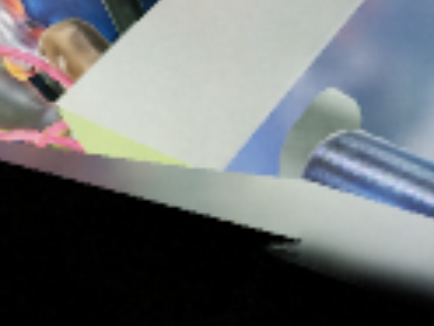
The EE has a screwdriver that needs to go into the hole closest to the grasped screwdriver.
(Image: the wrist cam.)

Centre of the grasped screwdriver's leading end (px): (327, 177)
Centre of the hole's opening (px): (321, 159)
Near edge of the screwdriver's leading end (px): (295, 166)
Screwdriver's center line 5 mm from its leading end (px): (355, 191)
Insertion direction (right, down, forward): [-0.81, -0.21, 0.55]
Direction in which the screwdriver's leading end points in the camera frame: [-0.72, -0.24, 0.66]
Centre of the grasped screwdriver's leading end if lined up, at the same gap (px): (329, 162)
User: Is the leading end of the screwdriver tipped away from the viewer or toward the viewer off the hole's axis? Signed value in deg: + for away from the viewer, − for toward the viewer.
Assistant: 7
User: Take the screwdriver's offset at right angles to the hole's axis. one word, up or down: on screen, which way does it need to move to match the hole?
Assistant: up
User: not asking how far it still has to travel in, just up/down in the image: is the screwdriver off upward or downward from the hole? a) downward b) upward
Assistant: a
